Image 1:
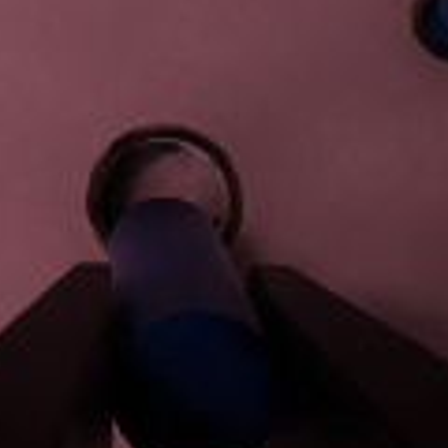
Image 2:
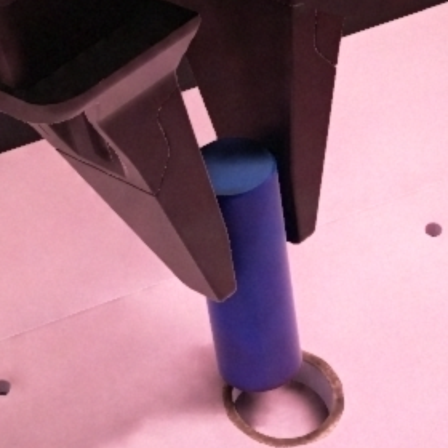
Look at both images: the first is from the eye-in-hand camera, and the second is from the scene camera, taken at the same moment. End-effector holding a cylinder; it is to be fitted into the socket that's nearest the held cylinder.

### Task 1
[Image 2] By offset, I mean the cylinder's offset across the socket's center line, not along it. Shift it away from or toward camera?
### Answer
Toward
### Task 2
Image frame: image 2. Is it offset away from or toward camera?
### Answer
Away
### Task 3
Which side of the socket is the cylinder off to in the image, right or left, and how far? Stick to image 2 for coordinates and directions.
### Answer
Left, 4.9 mm
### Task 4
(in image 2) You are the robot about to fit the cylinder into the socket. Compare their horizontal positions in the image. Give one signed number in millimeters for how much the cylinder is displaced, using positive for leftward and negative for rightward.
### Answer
+4.9 mm
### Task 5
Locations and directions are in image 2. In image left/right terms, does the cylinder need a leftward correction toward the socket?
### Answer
No
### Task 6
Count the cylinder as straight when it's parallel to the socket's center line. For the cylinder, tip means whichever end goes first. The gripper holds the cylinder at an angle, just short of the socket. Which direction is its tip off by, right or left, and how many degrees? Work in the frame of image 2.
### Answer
Right, 10.0 degrees
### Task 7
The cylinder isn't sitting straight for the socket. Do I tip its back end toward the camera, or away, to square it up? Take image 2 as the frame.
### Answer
Toward
